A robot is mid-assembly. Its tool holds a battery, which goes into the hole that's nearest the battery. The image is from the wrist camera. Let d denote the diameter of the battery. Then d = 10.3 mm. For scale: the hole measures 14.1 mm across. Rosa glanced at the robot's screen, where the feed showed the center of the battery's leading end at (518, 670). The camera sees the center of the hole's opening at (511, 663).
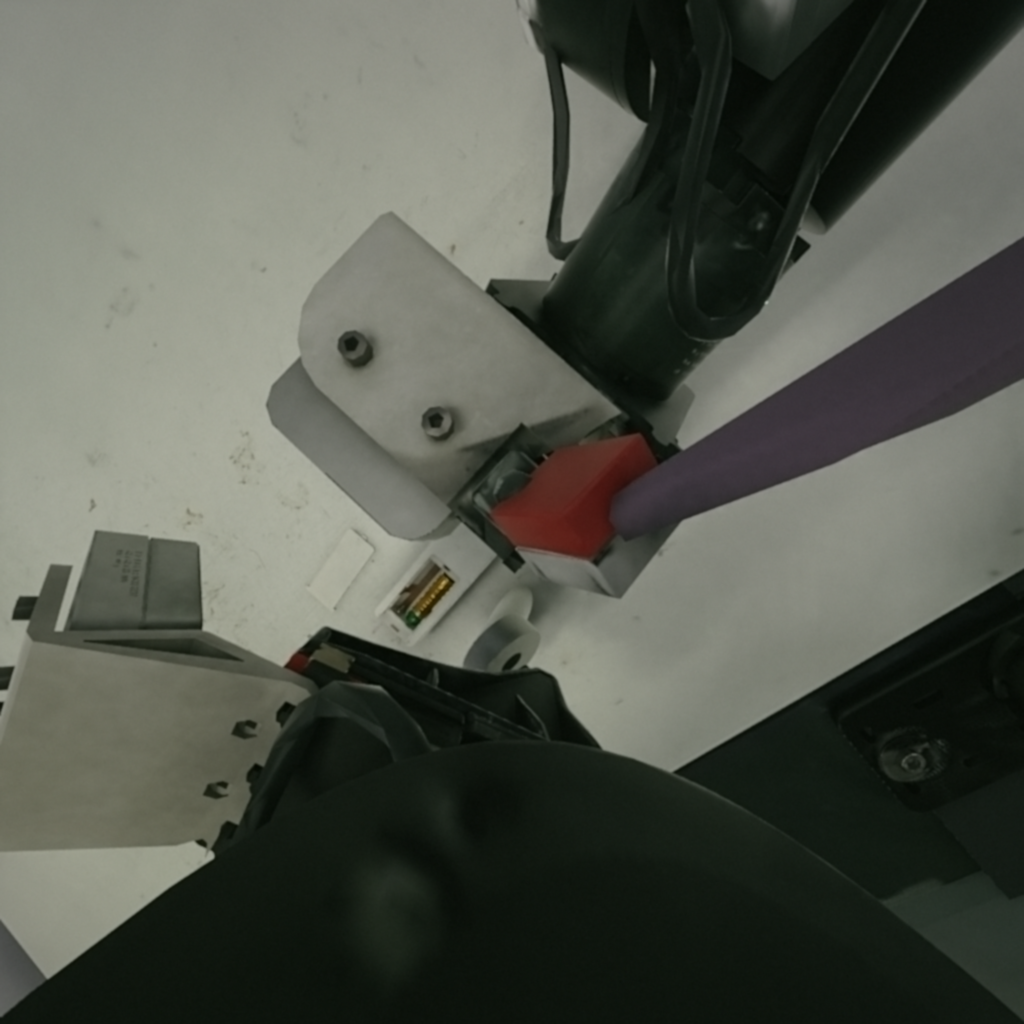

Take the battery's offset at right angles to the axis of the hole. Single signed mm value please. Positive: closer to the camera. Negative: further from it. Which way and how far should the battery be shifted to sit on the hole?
-9

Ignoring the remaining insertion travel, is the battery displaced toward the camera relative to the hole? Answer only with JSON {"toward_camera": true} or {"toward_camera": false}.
{"toward_camera": true}
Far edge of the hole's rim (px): (514, 666)
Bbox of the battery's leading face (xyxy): [511, 662, 525, 677]
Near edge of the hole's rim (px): (508, 659)
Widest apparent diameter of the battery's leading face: 20 px
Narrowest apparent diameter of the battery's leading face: 6 px
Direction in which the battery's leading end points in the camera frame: [-0.66, -0.52, 0.54]
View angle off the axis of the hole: 70.3°

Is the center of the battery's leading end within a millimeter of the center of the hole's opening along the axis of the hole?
No
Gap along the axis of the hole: 8 mm
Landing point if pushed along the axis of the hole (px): (507, 658)
